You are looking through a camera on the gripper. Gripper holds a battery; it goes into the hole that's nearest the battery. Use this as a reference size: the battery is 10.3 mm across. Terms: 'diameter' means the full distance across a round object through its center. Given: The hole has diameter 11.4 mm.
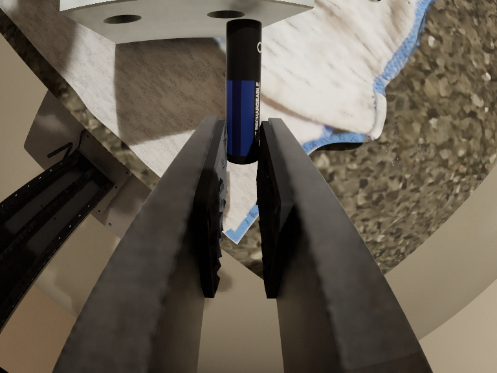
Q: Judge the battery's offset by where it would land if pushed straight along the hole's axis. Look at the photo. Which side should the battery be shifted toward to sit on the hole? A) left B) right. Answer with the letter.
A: A
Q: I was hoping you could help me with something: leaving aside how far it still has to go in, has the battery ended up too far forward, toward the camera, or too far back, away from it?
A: forward
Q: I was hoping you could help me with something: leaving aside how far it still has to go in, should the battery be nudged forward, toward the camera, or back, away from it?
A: back
